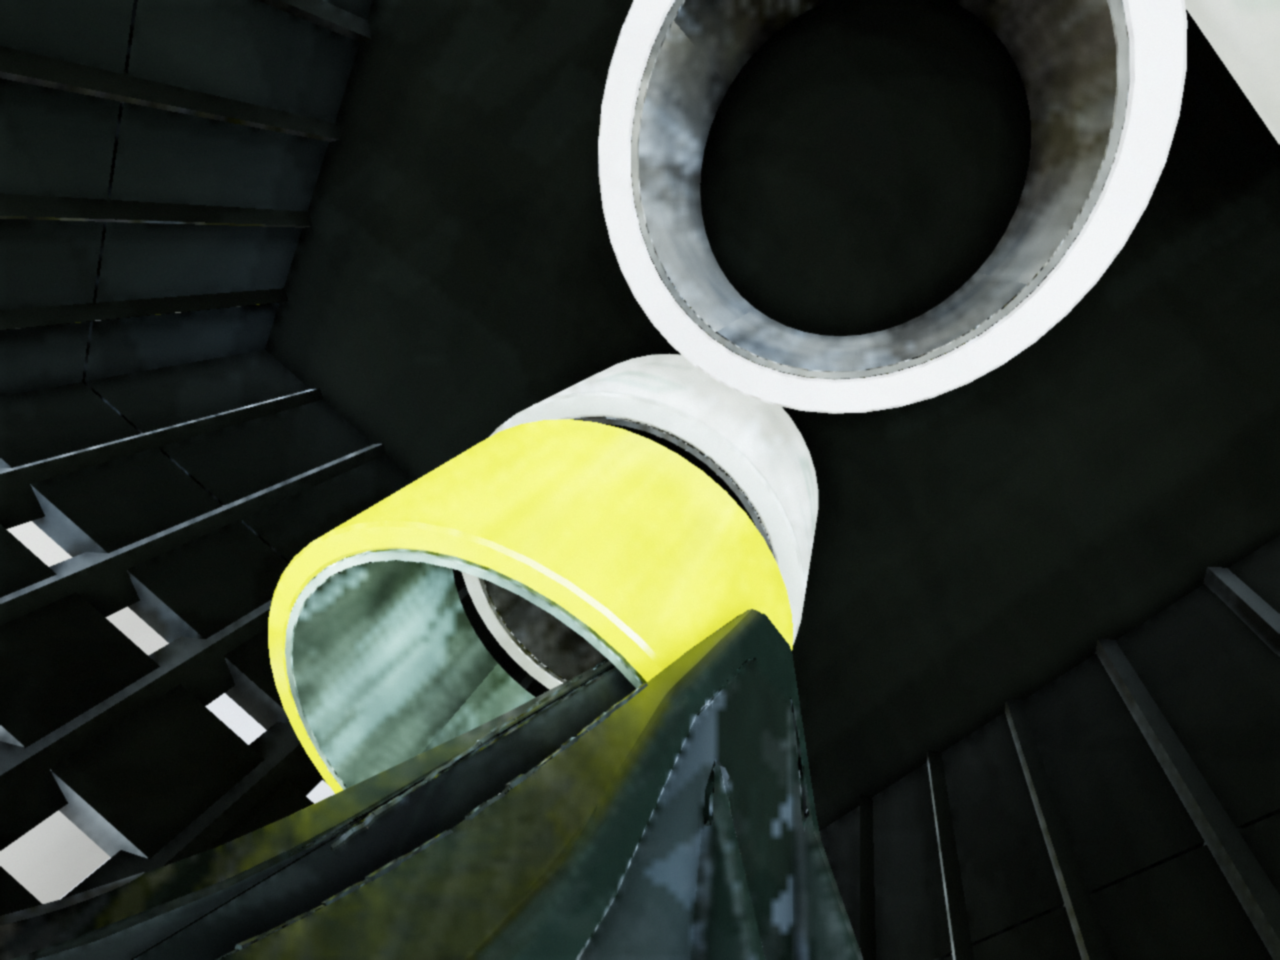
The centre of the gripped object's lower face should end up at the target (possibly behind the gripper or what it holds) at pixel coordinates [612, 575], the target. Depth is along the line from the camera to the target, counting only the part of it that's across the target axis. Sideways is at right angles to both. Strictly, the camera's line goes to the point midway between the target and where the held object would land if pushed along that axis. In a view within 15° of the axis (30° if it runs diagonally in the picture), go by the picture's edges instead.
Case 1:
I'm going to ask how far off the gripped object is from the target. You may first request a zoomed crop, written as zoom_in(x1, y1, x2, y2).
zoom_in(270, 310, 850, 890)
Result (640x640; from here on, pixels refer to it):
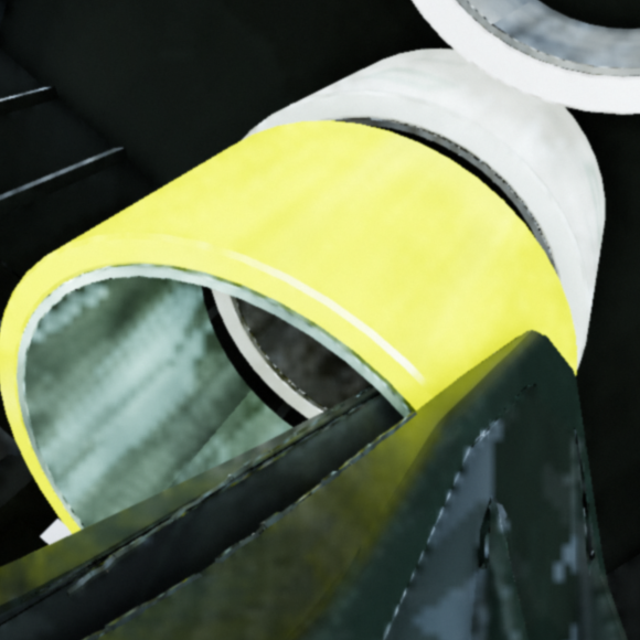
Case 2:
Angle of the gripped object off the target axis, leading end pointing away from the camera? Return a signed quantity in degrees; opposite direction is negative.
-4
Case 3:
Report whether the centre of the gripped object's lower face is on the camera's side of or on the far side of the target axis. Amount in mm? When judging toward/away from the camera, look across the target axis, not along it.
far side, 0.6 mm
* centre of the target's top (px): (377, 293)
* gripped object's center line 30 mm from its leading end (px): (281, 430)
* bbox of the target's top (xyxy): [203, 92, 587, 460]
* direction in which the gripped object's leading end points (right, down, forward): [0.36, -0.40, 0.85]
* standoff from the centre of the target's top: 12.5 mm
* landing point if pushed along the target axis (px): (379, 296)
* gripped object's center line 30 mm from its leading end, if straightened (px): (286, 422)
